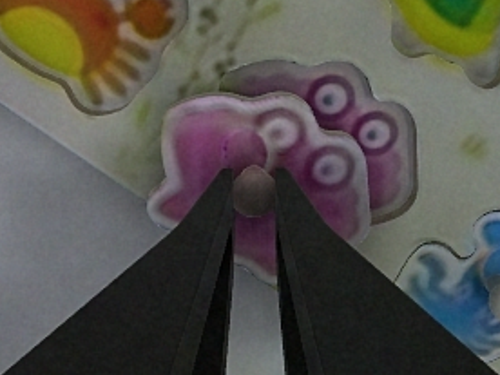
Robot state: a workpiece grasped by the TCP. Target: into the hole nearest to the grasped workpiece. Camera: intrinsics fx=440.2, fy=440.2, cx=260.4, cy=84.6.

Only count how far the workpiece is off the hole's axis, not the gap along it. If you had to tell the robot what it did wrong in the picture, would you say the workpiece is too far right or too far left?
I'd say it's too far left.
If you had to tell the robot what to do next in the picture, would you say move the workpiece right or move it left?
I'd say move it right.
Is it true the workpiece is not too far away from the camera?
No
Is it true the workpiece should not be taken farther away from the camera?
Yes
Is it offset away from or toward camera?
Away
